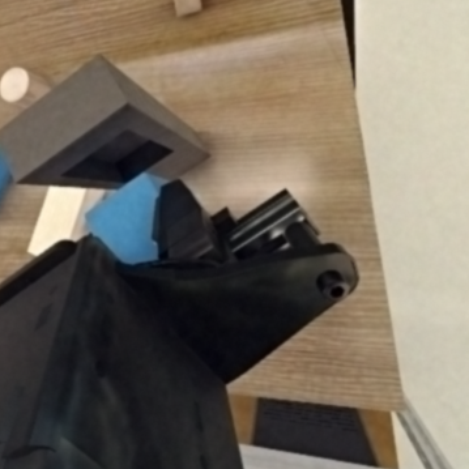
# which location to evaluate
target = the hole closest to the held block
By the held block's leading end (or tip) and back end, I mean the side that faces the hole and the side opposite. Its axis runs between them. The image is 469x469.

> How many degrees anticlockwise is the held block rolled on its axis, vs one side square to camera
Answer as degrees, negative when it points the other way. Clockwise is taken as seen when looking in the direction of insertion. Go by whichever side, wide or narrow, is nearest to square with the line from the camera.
18

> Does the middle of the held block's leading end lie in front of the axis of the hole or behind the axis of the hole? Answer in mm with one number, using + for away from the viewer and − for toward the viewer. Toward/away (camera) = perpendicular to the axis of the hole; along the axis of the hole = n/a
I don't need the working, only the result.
0.1

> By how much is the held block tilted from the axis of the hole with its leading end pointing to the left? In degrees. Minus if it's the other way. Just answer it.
0

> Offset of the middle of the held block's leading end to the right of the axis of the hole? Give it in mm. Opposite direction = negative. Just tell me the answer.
-0.6

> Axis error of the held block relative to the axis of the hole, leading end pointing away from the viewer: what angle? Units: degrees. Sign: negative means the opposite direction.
5

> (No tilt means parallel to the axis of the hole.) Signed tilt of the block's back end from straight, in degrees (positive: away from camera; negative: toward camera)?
-5°
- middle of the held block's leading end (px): (145, 198)
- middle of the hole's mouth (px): (126, 161)
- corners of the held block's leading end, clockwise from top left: (81, 214), (144, 170), (191, 187), (145, 218)
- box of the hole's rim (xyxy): [59, 128, 174, 183]
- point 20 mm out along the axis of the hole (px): (147, 199)
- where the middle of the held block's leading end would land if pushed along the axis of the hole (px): (125, 162)
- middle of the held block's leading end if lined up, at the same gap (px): (146, 198)
